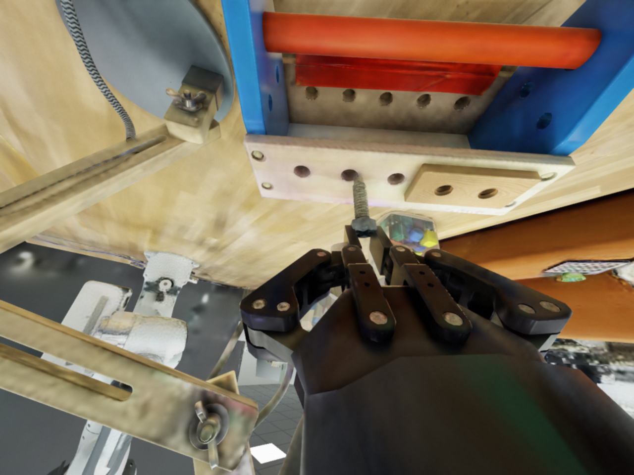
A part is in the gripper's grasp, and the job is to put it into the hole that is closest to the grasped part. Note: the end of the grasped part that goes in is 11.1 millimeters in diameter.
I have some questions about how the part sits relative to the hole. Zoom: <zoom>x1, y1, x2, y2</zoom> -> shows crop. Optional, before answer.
<zoom>310, 140, 410, 240</zoom>
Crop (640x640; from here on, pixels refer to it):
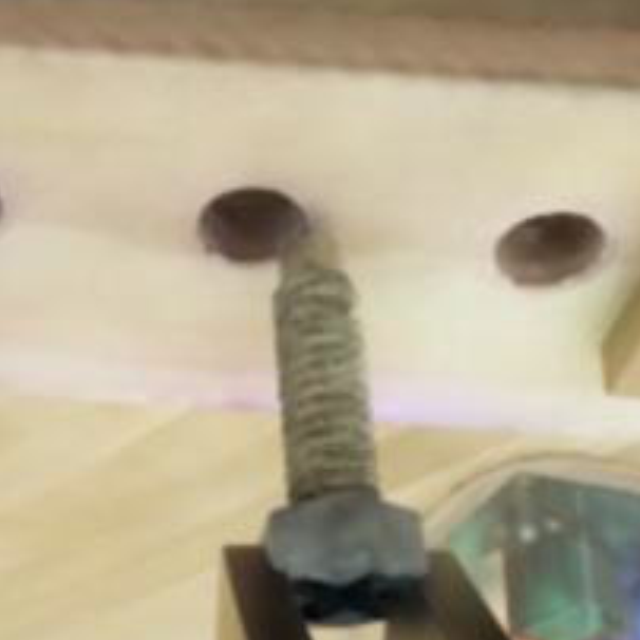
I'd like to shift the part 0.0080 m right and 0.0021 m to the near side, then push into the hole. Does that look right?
Not yet. That move goes the wrong way. Tilt the part's back end 4° left and 3° to the near side, pivoting on its leading end. Shift the part 0.0080 m left and 0.0021 m to the near side. Then guide it straight in.
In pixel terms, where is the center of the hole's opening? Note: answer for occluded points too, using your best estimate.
x=250, y=227
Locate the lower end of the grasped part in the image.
x=310, y=251
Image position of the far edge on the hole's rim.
x=251, y=262
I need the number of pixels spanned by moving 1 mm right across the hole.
7.6
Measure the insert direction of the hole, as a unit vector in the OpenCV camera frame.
[0.08, -0.90, 0.43]
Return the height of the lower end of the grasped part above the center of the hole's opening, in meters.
0.0028
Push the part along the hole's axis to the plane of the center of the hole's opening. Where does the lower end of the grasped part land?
x=310, y=235
